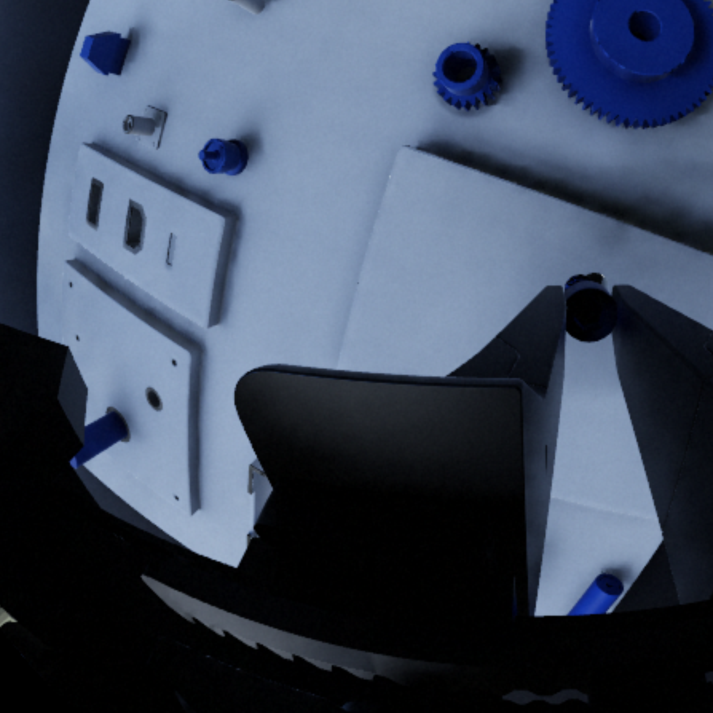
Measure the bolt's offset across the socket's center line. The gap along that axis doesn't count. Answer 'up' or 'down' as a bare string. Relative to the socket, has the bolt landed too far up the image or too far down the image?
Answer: up
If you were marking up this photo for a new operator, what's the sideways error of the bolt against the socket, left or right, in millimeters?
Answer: Left, 6.4 mm
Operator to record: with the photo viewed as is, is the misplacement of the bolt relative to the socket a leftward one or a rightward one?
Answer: Leftward
